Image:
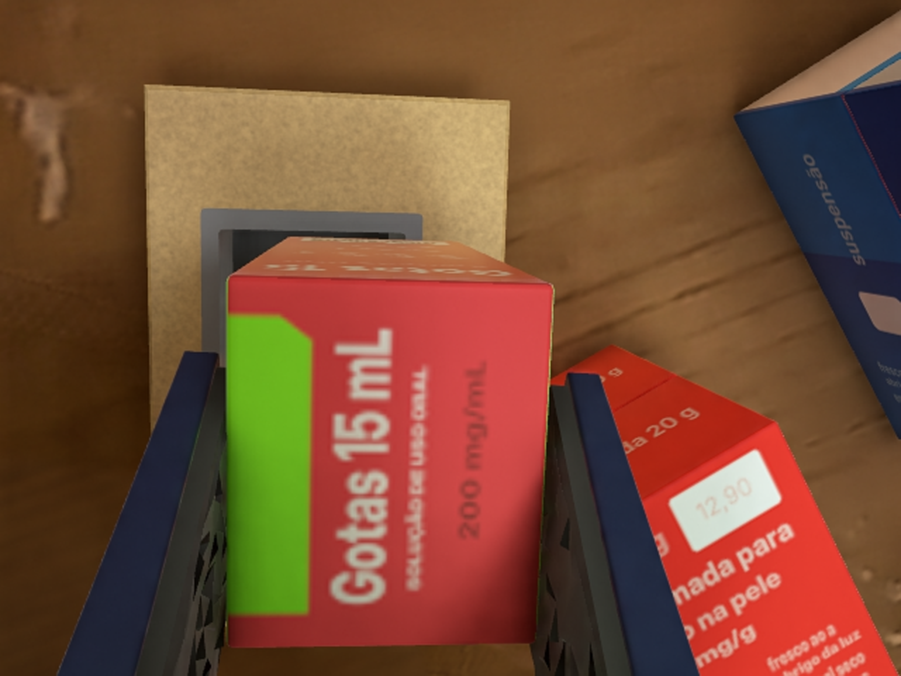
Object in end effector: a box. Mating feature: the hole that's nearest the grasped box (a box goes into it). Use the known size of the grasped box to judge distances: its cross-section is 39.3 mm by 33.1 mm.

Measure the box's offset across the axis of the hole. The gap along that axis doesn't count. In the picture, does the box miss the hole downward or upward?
It misses upward in the picture.
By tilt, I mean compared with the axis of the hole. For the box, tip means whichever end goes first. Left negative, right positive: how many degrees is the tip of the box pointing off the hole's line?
3°
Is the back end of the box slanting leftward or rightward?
It slants leftward.
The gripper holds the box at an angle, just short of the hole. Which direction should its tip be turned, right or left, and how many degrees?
Left, 3 degrees
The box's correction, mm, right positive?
-11 mm
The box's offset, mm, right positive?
11 mm
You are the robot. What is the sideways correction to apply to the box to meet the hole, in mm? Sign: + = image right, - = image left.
-11 mm
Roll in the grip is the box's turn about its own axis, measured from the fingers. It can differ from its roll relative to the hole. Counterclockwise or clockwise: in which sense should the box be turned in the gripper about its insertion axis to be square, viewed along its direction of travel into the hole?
Clockwise
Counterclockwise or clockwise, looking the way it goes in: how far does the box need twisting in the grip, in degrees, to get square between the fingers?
clockwise, 2 degrees
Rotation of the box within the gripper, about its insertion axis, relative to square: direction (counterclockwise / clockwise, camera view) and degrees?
counterclockwise, 2°
